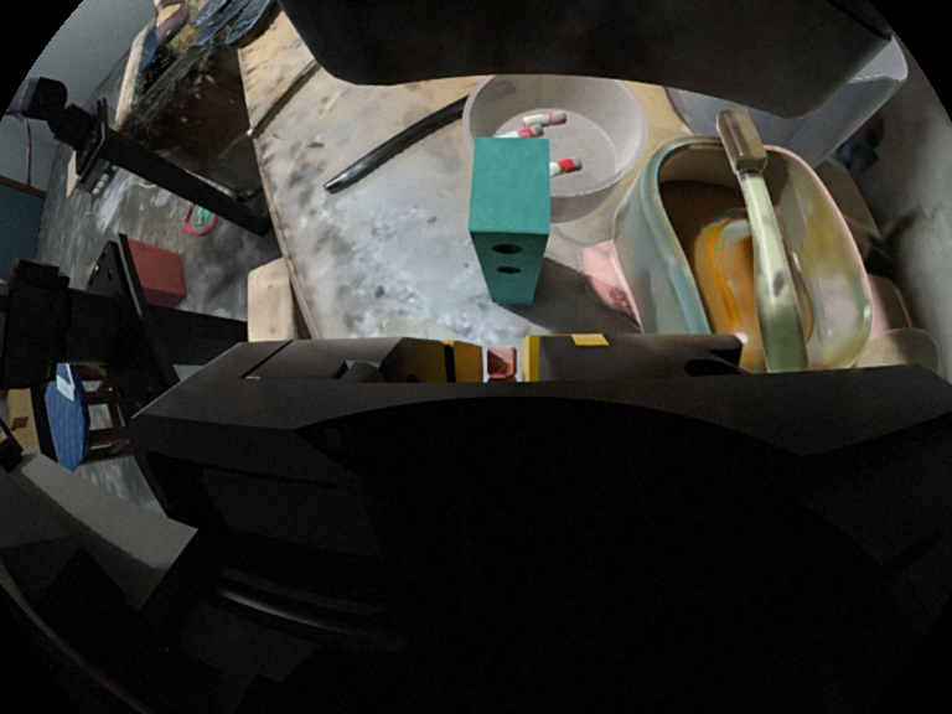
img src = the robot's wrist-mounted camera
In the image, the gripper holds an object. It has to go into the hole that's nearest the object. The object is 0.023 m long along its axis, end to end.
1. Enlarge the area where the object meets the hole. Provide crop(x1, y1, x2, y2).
crop(390, 190, 590, 390)
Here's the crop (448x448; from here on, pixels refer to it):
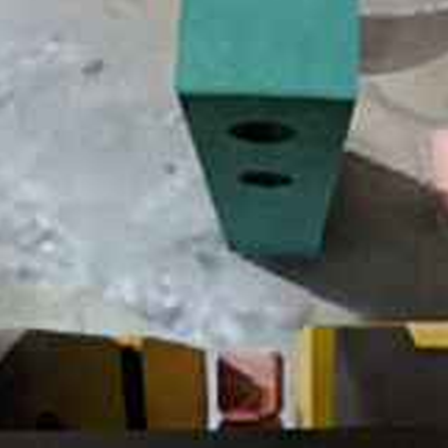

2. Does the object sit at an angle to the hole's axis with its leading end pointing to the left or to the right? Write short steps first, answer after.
Leading end at [250, 350]
10 mm back along its center line: [250, 431]
If it were straight, that would be at [245, 431]
The difference has a component of 5.7 px to the right
At about 8.16 px/mm, that's 5.7 / 8.16 = 0.7 mm
Its rear end leans asin(0.7 / 10) = 4° that way, so its leading end points to the left
Answer: Left

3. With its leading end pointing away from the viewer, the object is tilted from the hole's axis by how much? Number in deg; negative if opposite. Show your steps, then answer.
If it were straight, the object would be seen about 87° from end-on
It's seen about 93° from end-on
Its rear end leans 93 - 87 = 6° away from the viewer, so its leading end points toward the viewer
Answer: -6

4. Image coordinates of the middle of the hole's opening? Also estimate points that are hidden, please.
[262, 133]

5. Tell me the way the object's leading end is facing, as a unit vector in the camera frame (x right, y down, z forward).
[-0.02, -1.00, -0.08]

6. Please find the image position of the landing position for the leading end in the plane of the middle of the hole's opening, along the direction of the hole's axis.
[261, 128]

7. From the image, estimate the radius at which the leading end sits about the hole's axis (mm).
2.0 mm
